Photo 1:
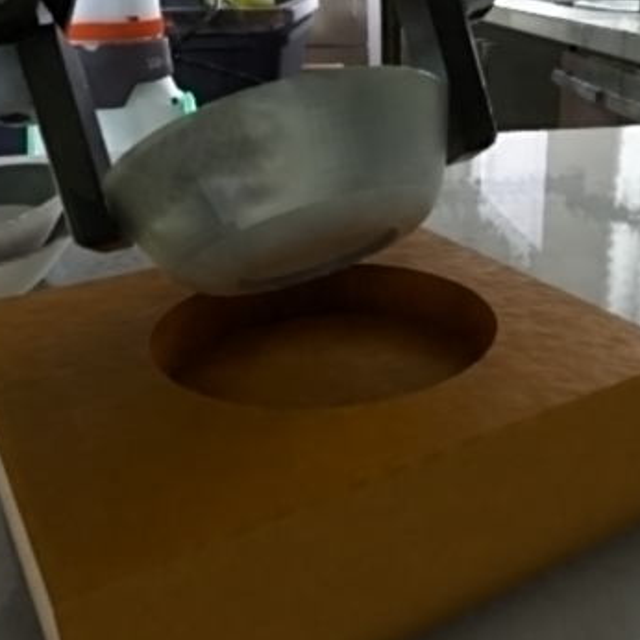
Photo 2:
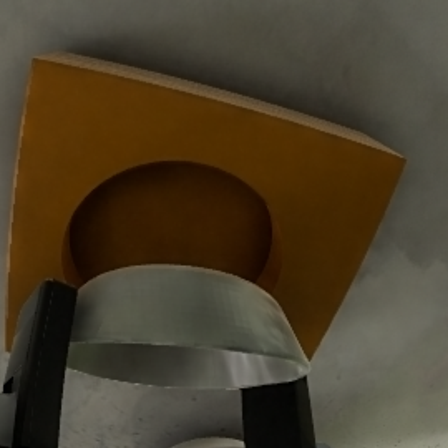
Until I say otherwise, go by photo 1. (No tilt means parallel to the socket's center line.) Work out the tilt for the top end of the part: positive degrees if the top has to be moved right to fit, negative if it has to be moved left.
+16°

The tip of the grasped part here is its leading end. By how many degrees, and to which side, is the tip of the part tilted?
16° to the right

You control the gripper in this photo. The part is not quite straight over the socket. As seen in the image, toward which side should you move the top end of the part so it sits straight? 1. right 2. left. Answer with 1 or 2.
1

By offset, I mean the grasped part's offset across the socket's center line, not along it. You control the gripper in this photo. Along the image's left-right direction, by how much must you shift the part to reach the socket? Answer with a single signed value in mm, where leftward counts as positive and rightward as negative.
-0.9 mm

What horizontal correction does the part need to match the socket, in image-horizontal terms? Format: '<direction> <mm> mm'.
right 0.9 mm

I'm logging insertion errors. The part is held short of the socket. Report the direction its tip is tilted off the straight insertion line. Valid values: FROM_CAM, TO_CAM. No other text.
TO_CAM

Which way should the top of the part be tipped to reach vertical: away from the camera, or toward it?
toward
